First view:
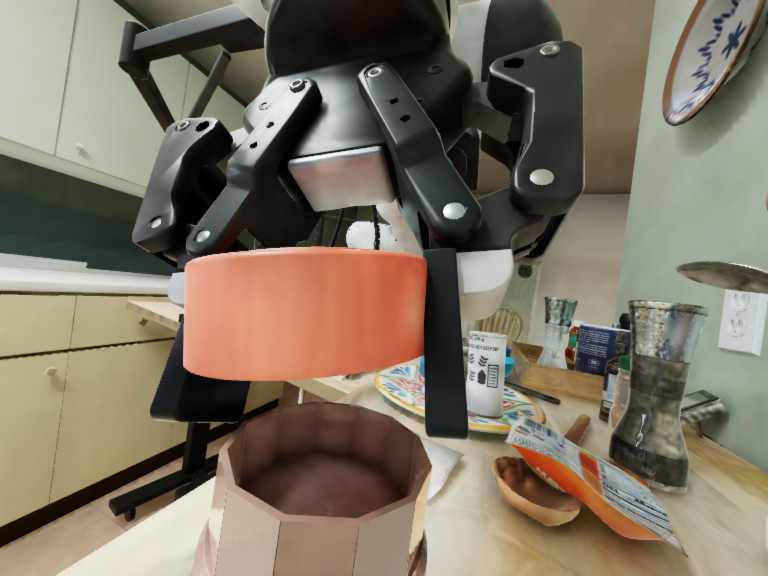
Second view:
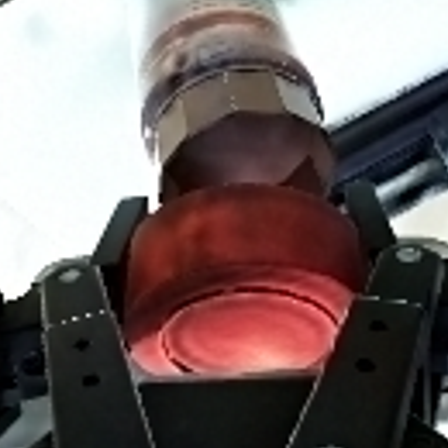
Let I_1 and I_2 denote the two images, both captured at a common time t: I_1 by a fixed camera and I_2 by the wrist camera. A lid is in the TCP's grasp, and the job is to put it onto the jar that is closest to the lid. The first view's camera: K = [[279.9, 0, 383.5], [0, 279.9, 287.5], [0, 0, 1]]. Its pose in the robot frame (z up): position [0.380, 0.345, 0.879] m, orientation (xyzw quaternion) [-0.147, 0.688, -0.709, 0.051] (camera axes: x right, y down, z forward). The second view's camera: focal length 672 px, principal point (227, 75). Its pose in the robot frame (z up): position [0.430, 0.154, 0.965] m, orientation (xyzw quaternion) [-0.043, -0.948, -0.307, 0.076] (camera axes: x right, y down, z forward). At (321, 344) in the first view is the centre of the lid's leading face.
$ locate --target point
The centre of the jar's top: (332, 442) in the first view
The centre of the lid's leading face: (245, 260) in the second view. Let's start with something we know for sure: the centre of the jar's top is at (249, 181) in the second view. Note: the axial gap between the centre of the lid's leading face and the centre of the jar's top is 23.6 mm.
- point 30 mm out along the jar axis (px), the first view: (349, 322)
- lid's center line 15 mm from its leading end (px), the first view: (319, 283)
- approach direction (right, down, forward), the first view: [-0.14, 0.99, -0.01]
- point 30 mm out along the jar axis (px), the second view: (275, 273)
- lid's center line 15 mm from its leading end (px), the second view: (247, 318)
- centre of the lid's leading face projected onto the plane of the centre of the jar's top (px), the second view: (228, 190)
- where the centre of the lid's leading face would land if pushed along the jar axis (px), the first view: (307, 440)

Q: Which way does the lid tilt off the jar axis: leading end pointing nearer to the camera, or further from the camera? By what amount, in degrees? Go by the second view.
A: 1° nearer

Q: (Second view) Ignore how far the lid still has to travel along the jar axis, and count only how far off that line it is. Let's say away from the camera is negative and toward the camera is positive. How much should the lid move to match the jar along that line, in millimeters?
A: +1 mm

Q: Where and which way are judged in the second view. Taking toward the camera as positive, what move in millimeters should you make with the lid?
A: 1 mm

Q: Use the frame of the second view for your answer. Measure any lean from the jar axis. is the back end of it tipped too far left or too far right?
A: left

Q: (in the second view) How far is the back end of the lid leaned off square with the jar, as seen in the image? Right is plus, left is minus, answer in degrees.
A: -10°

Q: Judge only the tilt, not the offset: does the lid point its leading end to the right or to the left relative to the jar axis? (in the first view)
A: right

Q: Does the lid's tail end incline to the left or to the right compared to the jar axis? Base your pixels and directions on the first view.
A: left
